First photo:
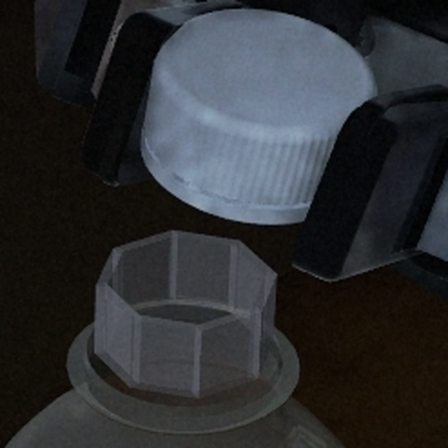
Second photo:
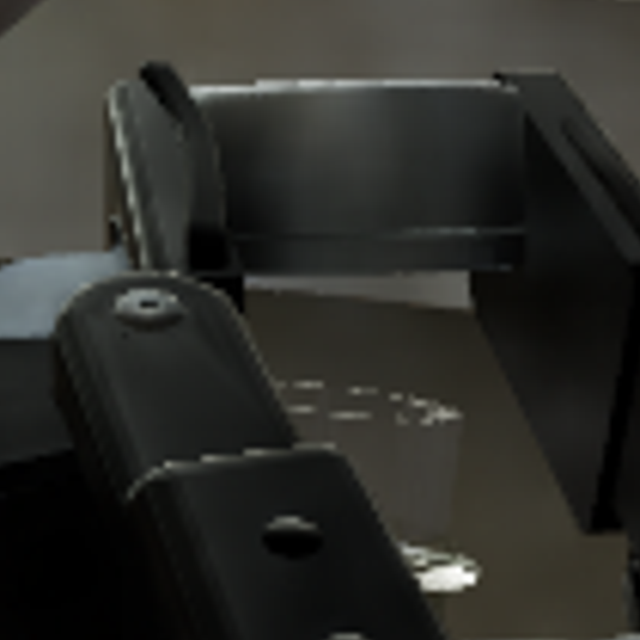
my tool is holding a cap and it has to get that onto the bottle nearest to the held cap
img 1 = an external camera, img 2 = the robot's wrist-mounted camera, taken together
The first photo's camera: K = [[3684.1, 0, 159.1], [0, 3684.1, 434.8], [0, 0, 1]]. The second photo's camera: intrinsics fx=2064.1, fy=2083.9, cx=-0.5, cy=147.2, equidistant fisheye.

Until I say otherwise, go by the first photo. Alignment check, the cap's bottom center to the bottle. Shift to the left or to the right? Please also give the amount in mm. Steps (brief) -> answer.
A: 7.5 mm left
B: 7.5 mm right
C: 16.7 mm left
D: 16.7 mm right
Bottom at (250, 157), bottle at (186, 279)
Gap along the axis ≈ 12.3 mm
Pushed straight on, it lands at (246, 238)
Its miss has a component of 58.1 px to the right
Scale that way ≈ 7.75 px/mm
Offset = 58.1 / 7.75 = 7.5 mm
Answer: A
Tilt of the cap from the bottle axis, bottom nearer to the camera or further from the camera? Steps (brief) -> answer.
Bottom at (250, 157)
10 mm back along its center line: (262, 94)
If it were straight, that would be at (254, 90)
The difference has a component of 2.7 px nearer to the camera
At about 4.03 px/mm, that's 2.7 / 4.03 = 0.7 mm
Its upper end leans asin(0.7 / 10) = 4° that way, so its bottom points further from the camera
Answer: further
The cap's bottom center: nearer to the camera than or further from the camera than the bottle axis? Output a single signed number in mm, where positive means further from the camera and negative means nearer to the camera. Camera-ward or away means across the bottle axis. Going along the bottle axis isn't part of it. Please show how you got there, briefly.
The first photo: bottom at (250, 157), bottle at (186, 279)
The second photo: bottom at (351, 264), bottle at (330, 398)
Let g be the gap along the axis, d the offset away from the first photo's camera, and s the offset to the right in the first photo
s ≈ 7.5 mm
In the first photo it looks 15.8 mm out along the axis: 0.83 g + 0.55 d - 0.01 s = 15.8
In the second photo it looks 10.9 mm out along the axis: 0.99 g - 0.09 d - 0.07 s = 10.9
Solving: g = 12.5 mm, d = 10.1 mm
Answer: 10.1
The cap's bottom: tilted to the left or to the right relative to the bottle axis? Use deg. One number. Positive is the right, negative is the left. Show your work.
Bottom at (250, 157)
10 mm back along its center line: (262, 94)
If it were straight, that would be at (254, 90)
The difference has a component of 9.0 px to the right
At about 7.91 px/mm, that's 9.0 / 7.91 = 1.1 mm
Its upper end leans asin(1.1 / 10) = 6° that way, so its bottom points to the left
Answer: -6
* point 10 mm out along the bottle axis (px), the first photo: (189, 213)
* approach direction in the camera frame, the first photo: [-0.03, 0.81, 0.59]
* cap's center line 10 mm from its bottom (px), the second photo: (350, 138)
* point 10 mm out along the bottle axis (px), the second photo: (345, 284)
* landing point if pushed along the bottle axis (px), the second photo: (332, 416)
